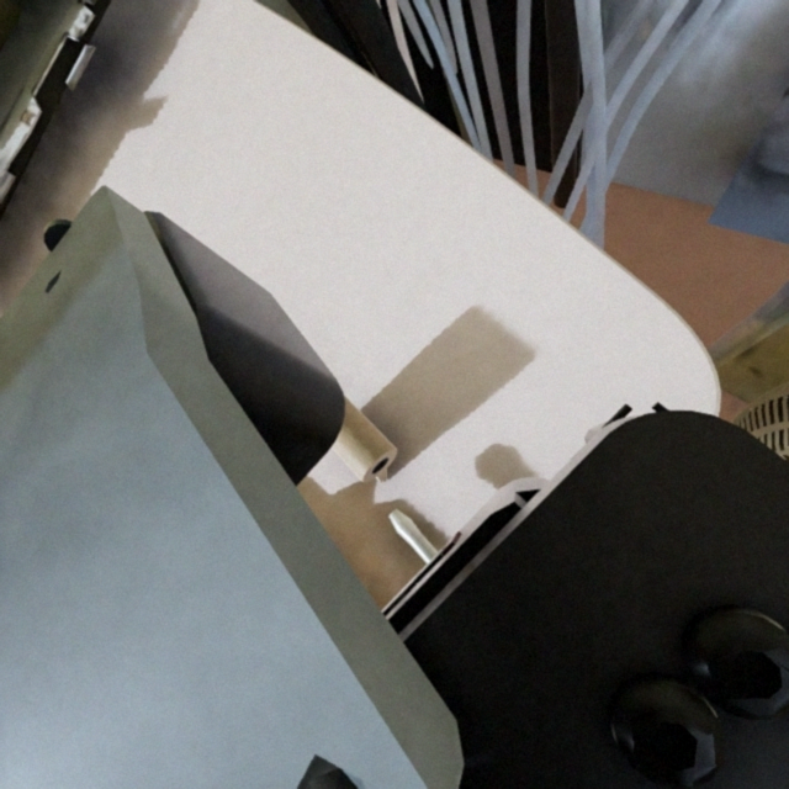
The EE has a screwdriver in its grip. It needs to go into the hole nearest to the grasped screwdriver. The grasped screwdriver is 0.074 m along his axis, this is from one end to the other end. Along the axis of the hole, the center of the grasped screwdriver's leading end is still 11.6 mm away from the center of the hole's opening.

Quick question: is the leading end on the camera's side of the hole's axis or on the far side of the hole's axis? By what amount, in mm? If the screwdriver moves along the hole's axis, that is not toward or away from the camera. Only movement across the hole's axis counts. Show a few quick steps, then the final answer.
Leading end at [392, 513], hole at [380, 465]
Gap along the axis ≈ 11.6 mm
Pushed straight in, it lands at [367, 484]
Its miss has a component of 4.7 px away from the camera
Scale that way ≈ 0.9 px/mm
Offset = 4.7 / 0.9 = 5.2 mm
Answer: 5.2 mm to the far side
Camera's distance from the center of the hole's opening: 13.4 cm
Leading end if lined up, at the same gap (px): [407, 494]
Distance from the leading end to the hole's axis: 8.4 mm
